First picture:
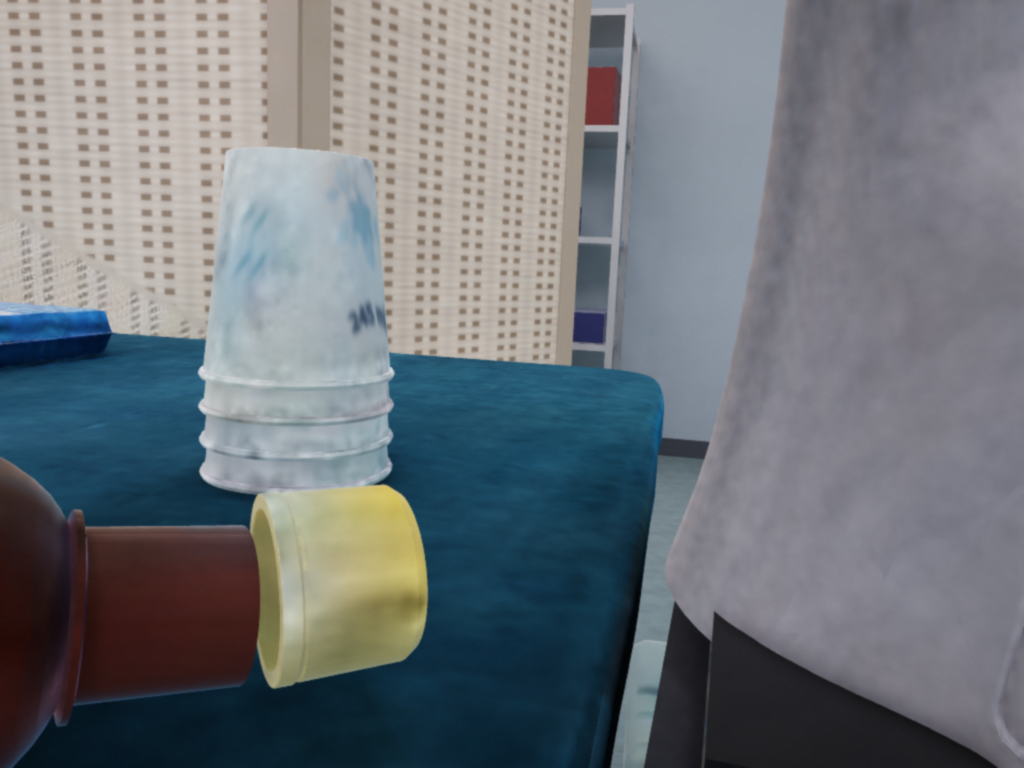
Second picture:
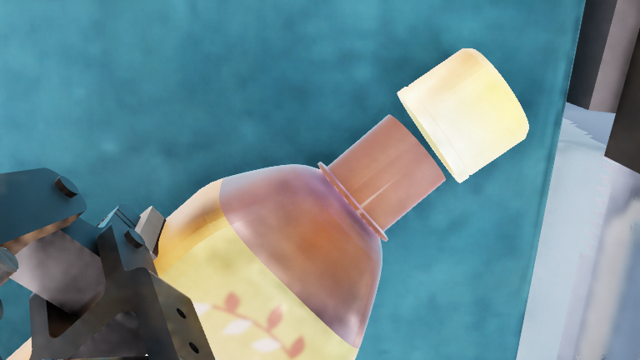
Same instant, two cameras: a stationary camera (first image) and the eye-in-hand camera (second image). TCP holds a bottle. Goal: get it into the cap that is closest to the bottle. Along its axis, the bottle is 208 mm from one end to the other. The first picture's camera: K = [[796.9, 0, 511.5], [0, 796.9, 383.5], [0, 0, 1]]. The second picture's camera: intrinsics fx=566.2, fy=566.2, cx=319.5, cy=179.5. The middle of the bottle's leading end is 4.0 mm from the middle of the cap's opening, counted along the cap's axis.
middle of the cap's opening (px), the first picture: (264, 588)
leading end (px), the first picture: (239, 603)
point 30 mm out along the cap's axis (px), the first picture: (53, 619)
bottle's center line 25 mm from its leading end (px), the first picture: (62, 616)
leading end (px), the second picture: (416, 147)
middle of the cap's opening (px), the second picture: (428, 137)
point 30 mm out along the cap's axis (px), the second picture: (341, 196)
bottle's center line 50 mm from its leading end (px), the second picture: (287, 259)
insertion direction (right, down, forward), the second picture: [0.81, -0.56, -0.15]
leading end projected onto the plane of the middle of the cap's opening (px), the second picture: (428, 139)
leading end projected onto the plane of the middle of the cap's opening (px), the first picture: (265, 600)
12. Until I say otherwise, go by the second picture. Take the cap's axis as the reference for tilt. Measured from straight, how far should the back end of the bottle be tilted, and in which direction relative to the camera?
5°, away from the camera
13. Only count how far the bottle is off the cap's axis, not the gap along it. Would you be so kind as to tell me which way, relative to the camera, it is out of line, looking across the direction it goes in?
Away from the camera
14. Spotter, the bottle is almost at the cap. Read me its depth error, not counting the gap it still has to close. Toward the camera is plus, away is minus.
-1.8 mm
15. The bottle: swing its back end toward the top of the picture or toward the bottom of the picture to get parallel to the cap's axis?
up
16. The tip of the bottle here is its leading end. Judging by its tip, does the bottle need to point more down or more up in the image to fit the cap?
down
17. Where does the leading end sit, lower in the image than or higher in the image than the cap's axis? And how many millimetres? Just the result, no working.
lower, 0.4 mm
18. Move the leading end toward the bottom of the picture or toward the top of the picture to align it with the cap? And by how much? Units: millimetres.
up, 0.4 mm
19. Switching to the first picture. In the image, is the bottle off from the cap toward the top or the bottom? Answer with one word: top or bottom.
bottom
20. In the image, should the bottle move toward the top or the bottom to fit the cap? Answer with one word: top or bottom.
top
